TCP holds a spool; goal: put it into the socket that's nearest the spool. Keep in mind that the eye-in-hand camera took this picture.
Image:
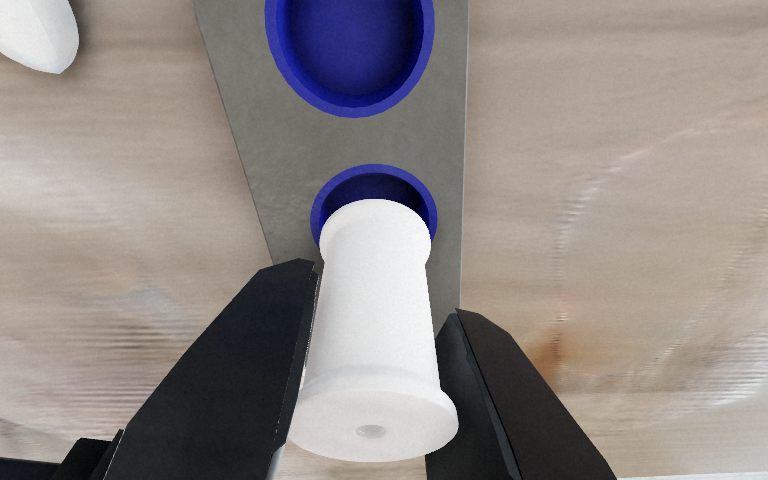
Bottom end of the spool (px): (375, 243)
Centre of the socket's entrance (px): (374, 225)
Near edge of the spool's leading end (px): (372, 198)
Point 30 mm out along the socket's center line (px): (378, 295)
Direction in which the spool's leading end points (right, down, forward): [0.00, -0.65, 0.76]
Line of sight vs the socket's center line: 29°
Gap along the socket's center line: 3.5 mm
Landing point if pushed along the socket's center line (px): (374, 237)
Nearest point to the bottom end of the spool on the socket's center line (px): (374, 231)
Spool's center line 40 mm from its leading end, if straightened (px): (382, 361)

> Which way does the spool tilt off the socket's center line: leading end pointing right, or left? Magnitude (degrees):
Right, 3°

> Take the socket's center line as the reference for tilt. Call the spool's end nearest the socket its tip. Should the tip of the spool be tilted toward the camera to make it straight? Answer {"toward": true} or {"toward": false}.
{"toward": false}

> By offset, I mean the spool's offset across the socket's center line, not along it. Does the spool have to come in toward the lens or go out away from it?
in

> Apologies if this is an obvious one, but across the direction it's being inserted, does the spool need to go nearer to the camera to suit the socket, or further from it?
nearer

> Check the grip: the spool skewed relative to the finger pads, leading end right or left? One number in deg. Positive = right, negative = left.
-1
